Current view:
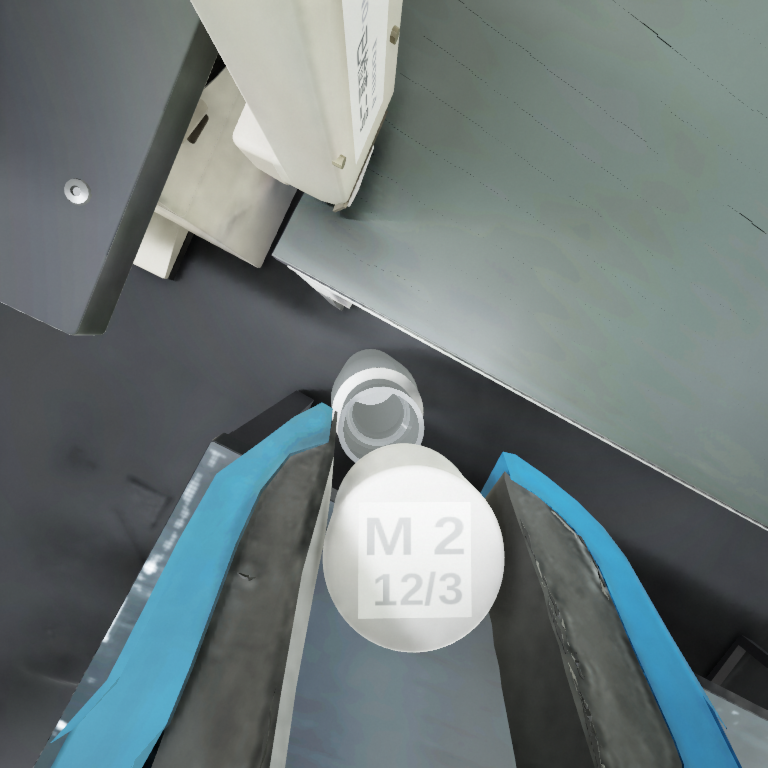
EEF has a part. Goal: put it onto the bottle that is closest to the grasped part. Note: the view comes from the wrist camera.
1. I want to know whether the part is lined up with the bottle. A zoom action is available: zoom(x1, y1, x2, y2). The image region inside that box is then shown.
zoom(150, 290, 530, 670)
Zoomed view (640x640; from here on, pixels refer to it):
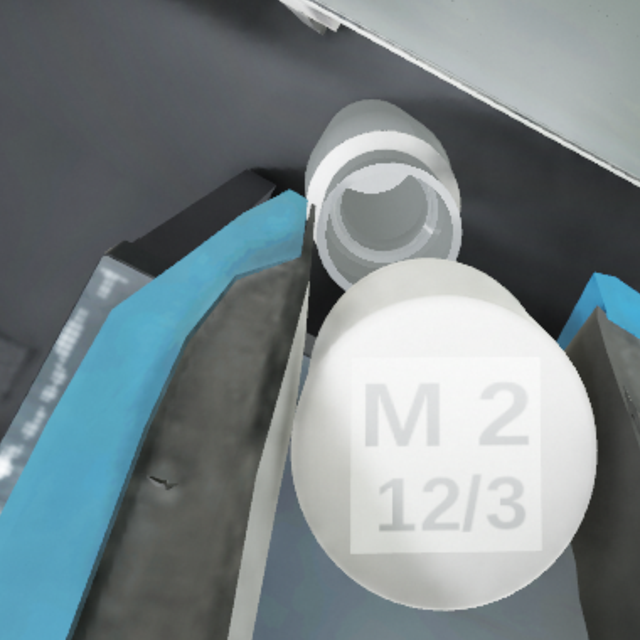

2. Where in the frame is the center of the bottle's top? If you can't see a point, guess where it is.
(389, 234)

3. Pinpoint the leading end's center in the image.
(427, 375)

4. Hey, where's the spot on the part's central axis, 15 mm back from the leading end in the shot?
(436, 412)

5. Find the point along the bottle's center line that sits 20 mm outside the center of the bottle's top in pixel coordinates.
(395, 263)

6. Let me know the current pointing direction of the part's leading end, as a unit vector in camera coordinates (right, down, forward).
[-0.03, 0.05, 1.00]

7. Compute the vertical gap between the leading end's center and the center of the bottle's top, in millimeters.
36 mm

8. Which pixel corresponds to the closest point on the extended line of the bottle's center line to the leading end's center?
(402, 296)

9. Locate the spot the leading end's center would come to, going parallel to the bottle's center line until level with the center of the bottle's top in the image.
(408, 293)

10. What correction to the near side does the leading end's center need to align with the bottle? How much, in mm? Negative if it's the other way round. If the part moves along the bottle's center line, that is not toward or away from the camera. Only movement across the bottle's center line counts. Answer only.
+16

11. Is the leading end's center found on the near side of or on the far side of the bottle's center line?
Far side

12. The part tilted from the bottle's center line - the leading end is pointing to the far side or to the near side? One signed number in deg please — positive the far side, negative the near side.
+12

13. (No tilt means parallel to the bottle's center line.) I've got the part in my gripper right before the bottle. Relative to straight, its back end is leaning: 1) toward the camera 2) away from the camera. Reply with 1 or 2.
1
